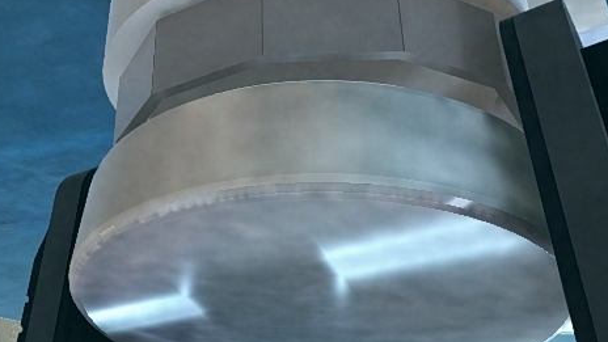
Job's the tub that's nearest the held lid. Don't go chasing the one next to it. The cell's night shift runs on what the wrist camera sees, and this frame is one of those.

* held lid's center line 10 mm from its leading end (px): [328, 298]
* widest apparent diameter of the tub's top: 420 px
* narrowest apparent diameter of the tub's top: 177 px

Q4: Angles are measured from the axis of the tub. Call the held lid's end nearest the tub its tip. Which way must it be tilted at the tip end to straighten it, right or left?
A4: left

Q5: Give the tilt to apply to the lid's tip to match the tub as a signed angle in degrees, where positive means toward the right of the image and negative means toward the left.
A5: -3°
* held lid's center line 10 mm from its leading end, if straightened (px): [333, 302]
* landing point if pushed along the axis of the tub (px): [326, 173]

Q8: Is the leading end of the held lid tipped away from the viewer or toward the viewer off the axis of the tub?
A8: away

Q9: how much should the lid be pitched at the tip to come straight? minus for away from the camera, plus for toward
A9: +9°
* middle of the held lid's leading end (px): [329, 224]
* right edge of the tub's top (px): [530, 152]
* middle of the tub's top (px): [327, 163]
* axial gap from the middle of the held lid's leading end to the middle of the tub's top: 7.0 mm
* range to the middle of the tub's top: 8.9 cm
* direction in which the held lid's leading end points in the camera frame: [0.01, -0.81, 0.59]

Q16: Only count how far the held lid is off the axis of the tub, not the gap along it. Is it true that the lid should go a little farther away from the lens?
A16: No

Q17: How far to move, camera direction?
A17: 3.2 mm toward the camera.
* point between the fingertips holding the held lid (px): [314, 143]
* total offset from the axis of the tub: 3.2 mm
